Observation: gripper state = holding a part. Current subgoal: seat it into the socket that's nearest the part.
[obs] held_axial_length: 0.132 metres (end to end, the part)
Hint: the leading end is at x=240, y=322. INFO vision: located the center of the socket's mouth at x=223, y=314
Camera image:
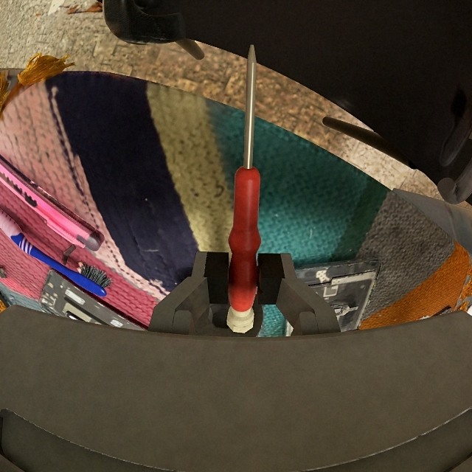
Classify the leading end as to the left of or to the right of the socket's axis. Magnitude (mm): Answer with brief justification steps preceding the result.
Leading end at x=240, y=322, socket at x=223, y=314
Gap along the axis ≈ 4.9 mm
Pushed straight in, it lands at x=240, y=324
Its miss has a component of 17.1 px right
Scale that way ≈ 1.65 px/mm
Offset = 17.1 / 1.65 = 10.4 mm
So: Right, 10.4 mm
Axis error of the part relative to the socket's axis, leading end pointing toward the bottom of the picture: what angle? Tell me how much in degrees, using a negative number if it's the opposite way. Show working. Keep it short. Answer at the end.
Leading end at x=240, y=322
50 mm back along its center line: x=243, y=258
If it were straight, that would be at x=240, y=294
The difference has a component of 38.8 px toward the top of the picture
At about 2.22 px/mm, that's 38.8 / 2.22 = 17.5 mm
Its tail end leans asin(17.5 / 50) = 20° that way, so its leading end points toward the bottom of the picture
So: +20
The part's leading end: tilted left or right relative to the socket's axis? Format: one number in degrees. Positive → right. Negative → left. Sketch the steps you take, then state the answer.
Leading end at x=240, y=322
50 mm back along its center line: x=243, y=258
If it were straight, that would be at x=240, y=294
The difference has a component of 3.8 px right
At about 2.44 px/mm, that's 3.8 / 2.44 = 1.6 mm
Its tail end leans asin(1.6 / 50) = 2° that way, so its leading end points left
So: -2
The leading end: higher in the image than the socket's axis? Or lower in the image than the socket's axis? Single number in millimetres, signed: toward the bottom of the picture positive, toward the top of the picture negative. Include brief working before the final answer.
Leading end at x=240, y=322, socket at x=223, y=314
Gap along the axis ≈ 4.9 mm
Pushed straight in, it lands at x=240, y=324
Its miss has a component of 9.9 px toward the bottom of the picture
Scale that way ≈ 1.58 px/mm
Offset = 9.9 / 1.58 = 6.3 mm
So: +6.3
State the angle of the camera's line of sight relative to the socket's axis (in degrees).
15 degrees
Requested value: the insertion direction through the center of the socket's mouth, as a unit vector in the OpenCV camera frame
[0.02, 0.55, 0.84]
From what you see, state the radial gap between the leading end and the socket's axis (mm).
12.1 mm
